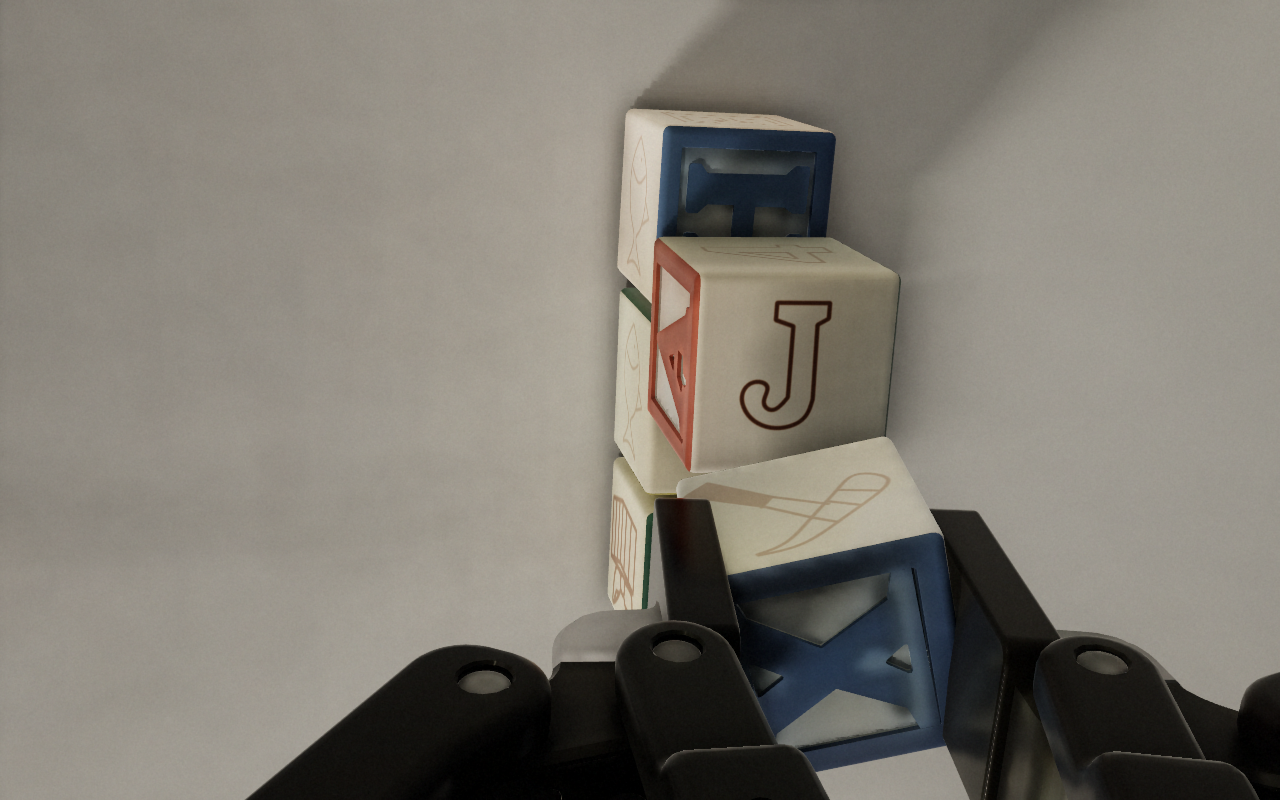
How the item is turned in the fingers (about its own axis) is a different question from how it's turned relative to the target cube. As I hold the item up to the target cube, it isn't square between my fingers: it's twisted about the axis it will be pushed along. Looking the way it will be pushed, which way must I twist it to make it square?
Clockwise

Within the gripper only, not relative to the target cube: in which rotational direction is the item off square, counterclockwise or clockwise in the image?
Counterclockwise

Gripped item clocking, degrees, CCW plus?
+15°

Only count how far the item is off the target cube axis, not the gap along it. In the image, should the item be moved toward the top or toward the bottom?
Bottom

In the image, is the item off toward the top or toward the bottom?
Top

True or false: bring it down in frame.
True

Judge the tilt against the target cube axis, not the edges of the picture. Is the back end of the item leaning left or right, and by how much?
Left, 10°

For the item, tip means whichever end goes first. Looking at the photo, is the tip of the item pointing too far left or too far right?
It's pointing too far right.

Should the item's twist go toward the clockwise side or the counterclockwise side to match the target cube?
clockwise

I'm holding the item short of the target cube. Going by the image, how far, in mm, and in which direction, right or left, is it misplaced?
2.8 mm, left

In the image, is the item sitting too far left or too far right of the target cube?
Left

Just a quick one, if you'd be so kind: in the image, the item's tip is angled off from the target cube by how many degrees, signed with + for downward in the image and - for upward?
-3°

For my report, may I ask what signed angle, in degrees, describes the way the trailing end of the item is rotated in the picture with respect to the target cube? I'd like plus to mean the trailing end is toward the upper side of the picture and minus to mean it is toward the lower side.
-3°
